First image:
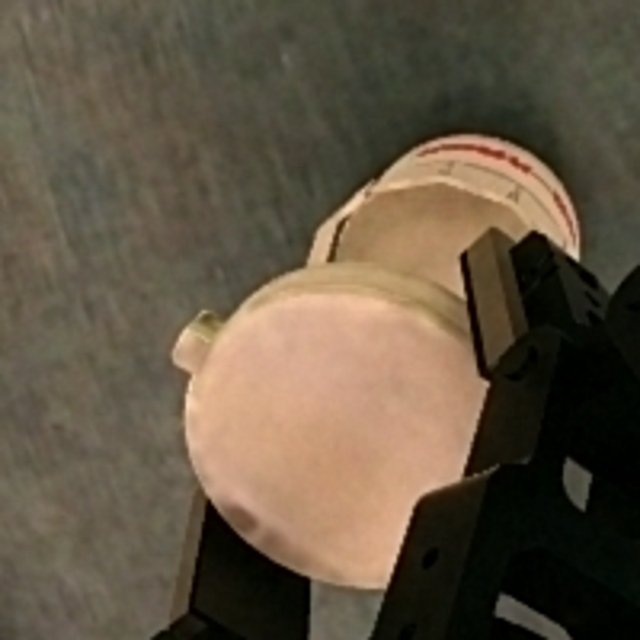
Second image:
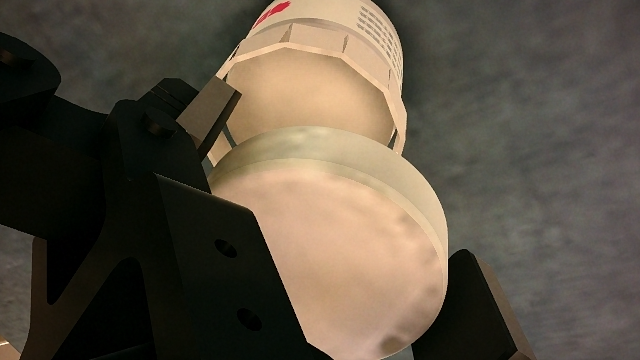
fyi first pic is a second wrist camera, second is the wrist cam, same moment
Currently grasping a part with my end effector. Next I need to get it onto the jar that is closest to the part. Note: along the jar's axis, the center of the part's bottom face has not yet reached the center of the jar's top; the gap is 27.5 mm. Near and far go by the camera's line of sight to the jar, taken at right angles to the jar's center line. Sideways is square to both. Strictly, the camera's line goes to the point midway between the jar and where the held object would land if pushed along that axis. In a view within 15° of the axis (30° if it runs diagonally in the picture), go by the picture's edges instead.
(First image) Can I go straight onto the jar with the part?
No. Move the part 0.0024 m right and 0.0100 m closer to the camera. Then guide it straight on.
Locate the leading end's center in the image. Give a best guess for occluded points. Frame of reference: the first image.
[365, 412]
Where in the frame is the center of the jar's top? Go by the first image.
[434, 310]
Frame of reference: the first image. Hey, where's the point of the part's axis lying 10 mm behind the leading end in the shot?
[352, 439]
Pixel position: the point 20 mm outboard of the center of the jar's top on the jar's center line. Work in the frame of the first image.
[413, 353]
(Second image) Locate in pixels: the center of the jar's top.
[300, 141]
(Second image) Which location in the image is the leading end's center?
[320, 233]
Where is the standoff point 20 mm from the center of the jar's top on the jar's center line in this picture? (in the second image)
[284, 190]
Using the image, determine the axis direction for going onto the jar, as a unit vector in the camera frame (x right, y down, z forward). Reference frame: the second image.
[0.14, -0.59, 0.80]
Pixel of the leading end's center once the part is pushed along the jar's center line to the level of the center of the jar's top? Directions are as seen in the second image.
[336, 160]
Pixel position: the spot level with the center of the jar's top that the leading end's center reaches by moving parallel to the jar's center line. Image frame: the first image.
[400, 348]
